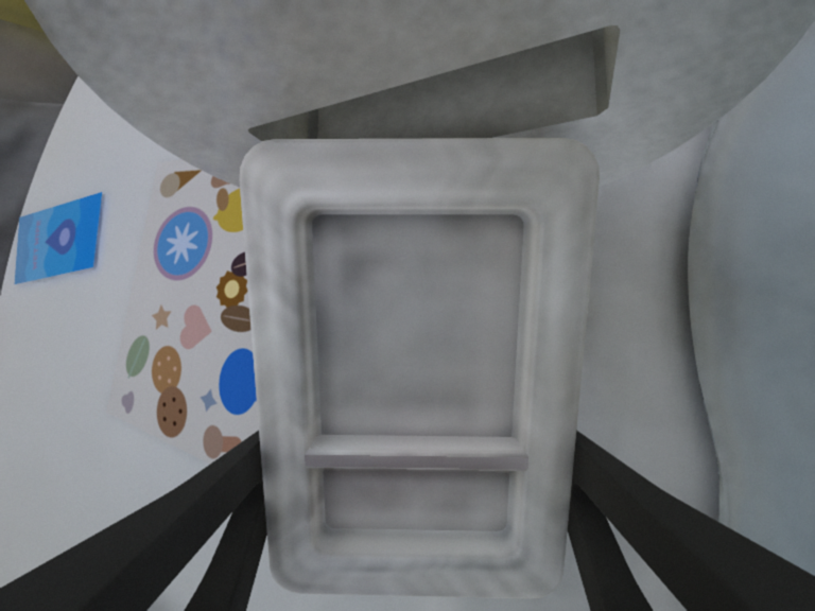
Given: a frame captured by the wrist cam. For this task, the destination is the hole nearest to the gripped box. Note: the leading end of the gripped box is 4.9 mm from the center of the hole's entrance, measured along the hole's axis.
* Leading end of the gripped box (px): [417, 148]
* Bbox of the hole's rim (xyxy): [244, 22, 621, 175]
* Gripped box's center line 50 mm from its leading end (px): [416, 352]
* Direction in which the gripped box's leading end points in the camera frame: [0.00, -0.98, -0.19]
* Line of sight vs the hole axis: 57 degrees
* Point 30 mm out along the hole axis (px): [418, 249]
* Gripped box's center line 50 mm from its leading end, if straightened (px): [417, 363]
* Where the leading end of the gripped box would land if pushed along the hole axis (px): [417, 128]

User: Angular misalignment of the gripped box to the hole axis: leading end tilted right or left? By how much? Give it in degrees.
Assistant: 0 degrees

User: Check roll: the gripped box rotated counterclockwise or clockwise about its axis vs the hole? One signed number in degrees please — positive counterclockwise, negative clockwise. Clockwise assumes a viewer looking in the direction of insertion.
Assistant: -21

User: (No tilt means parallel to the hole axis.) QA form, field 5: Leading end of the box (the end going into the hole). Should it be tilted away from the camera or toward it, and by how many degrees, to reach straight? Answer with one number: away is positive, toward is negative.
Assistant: 18°

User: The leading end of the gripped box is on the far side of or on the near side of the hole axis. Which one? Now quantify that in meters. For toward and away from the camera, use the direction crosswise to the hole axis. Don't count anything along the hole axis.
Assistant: Far side, 0.003 m

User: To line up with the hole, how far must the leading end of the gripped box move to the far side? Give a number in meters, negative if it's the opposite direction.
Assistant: -0.003
